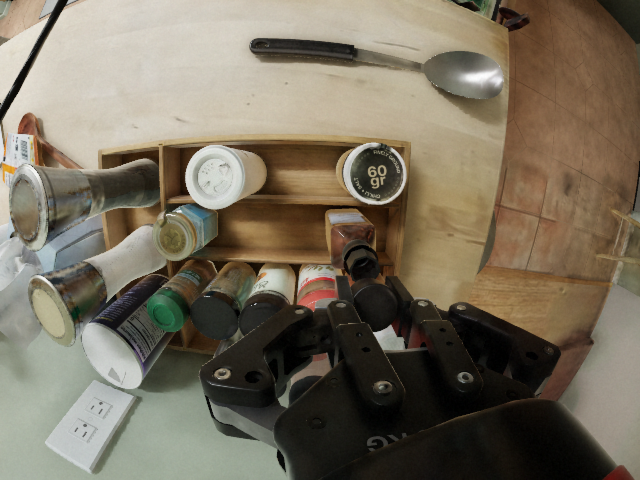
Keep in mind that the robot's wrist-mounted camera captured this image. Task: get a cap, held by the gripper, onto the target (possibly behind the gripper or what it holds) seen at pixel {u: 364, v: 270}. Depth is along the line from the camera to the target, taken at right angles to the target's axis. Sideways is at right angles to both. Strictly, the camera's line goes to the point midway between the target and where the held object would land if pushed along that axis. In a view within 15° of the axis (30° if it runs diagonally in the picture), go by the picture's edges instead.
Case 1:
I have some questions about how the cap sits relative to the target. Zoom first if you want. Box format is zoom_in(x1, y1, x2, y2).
zoom_in(300, 220, 410, 330)
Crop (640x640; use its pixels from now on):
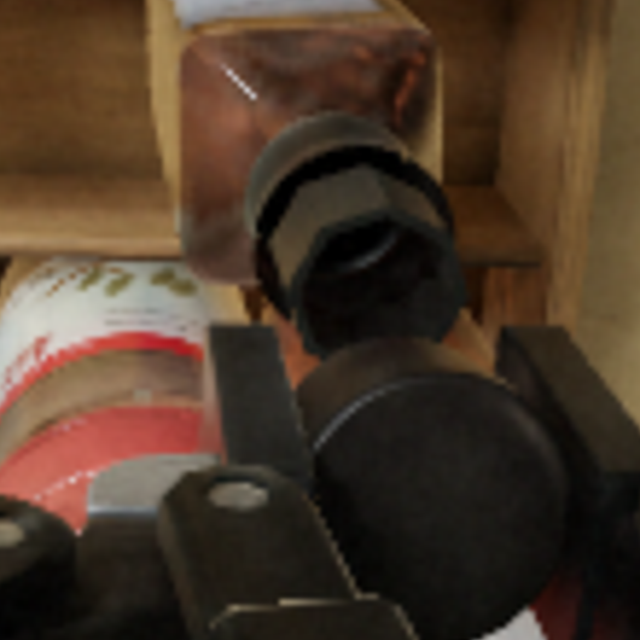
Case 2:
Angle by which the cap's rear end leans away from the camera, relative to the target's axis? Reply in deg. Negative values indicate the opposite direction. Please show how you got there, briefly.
If it were straight, the cap would be seen about 30° from end-on
It's seen about 19° from end-on
Its rear end leans 30 - 19 = 11° closer to the camera, so its leading end points farther from the camera
Answer: -11
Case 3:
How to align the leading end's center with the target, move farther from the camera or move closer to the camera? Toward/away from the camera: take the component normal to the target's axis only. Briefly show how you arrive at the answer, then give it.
Leading end at (392, 461), target at (377, 294)
Gap along the axis ≈ 26.4 mm
Pushed straight on, it lands at (349, 357)
Its miss has a component of 45.5 px farther from the camera
Scale that way ≈ 7.8 px/mm
Offset = 45.5 / 7.8 = 5.8 mm
Answer: Closer
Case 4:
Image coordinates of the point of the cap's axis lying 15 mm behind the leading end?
(423, 502)
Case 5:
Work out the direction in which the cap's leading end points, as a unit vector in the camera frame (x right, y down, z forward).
[-0.03, -0.04, 1.00]
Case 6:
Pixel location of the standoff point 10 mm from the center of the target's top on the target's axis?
(394, 328)
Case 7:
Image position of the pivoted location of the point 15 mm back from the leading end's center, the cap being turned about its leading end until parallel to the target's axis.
(422, 534)
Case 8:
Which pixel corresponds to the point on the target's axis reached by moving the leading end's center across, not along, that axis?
(425, 391)
